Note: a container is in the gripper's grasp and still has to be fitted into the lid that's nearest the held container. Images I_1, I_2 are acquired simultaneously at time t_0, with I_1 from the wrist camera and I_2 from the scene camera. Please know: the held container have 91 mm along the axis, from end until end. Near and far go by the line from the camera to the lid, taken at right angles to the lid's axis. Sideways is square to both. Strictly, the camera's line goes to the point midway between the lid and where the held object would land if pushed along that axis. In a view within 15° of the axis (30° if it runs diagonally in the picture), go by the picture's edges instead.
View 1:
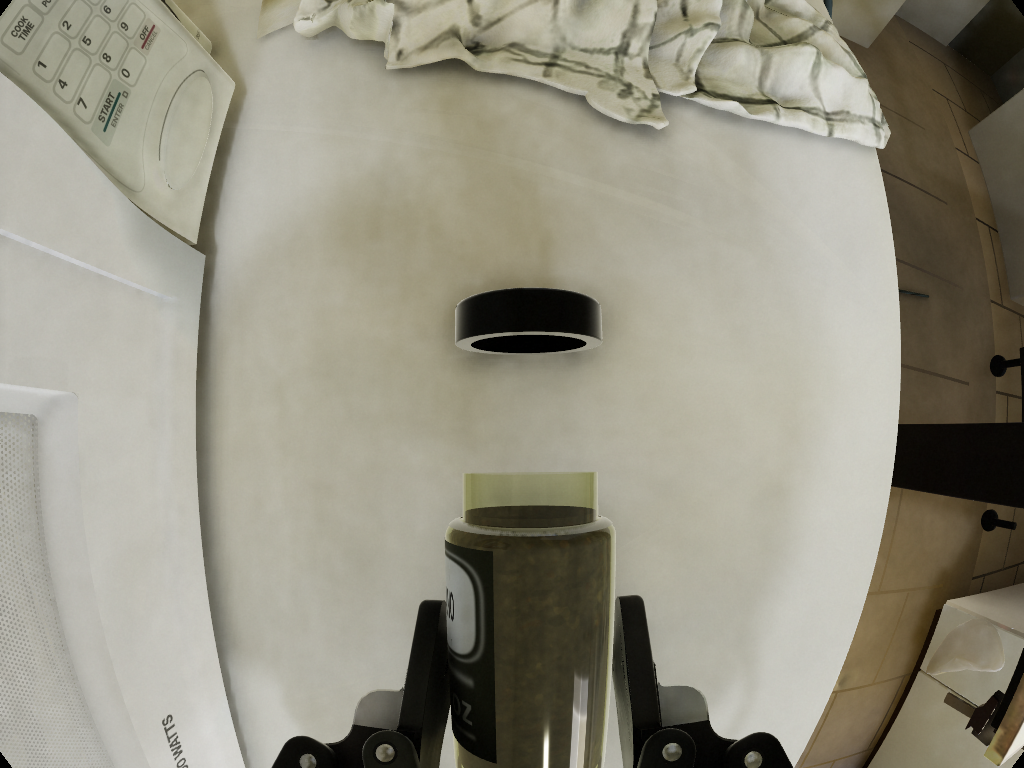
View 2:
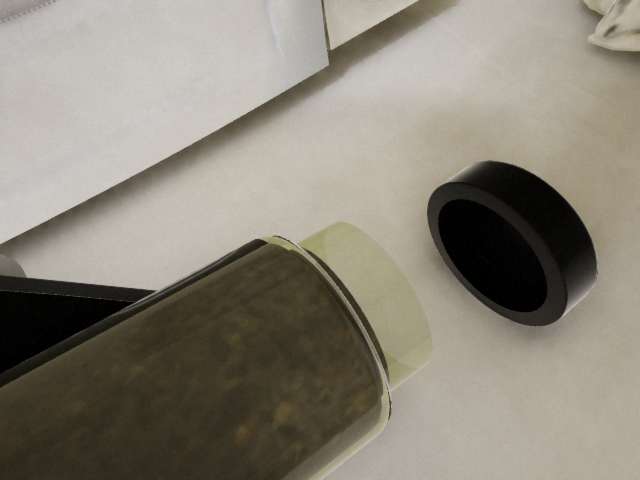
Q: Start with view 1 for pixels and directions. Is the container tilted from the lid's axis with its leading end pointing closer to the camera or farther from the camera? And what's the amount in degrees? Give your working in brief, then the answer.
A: If it were straight, the container would be seen about 98° from end-on
It's seen about 91° from end-on
Its back end leans 98 - 91 = 7° closer to the camera, so its leading end points farther from the camera
So: Farther, 7 deg
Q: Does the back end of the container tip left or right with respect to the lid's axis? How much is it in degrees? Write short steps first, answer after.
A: Leading end at (530, 473)
50 mm back along its center line: (530, 653)
If it were straight, that would be at (530, 644)
The difference has a component of 0.3 px right
At about 3.66 px/mm, that's 0.3 / 3.66 = 0.1 mm
Its back end leans asin(0.1 / 50) = 0° that way
So: 0 deg
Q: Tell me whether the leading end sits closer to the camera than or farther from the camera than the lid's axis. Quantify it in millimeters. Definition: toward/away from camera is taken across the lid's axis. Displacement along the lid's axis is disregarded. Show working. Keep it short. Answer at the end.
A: View 1: leading end at (530, 473), lid at (528, 345)
View 2: leading end at (372, 295), lid at (487, 256)
Let g be the gap along the axis, d the offset away from view 1's camera, and s the offset to the right in view 1
s ≈ 0.1 mm
In view 1 it looks 32.6 mm out along the axis: 0.99 g + 0.16 d = 32.6
In view 2 it looks -8.1 mm across the axis (down is positive): 0.43 d + 0.9 s = -8.1
Solving: g = 36.0 mm, d = -19.0 mm
So: Closer, 19.0 mm
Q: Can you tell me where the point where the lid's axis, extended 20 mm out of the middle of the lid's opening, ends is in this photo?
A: (529, 411)
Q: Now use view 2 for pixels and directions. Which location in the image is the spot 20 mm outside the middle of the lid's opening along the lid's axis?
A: (430, 300)
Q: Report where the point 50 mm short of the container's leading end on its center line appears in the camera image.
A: (144, 443)
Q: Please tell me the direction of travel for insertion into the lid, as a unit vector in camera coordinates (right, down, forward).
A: [0.80, -0.54, 0.26]
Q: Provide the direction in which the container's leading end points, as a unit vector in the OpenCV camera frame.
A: [0.82, -0.46, 0.35]
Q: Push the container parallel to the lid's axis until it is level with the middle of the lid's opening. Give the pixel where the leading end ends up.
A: (493, 205)
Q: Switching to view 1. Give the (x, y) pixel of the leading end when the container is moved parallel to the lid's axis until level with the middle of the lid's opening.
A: (528, 333)
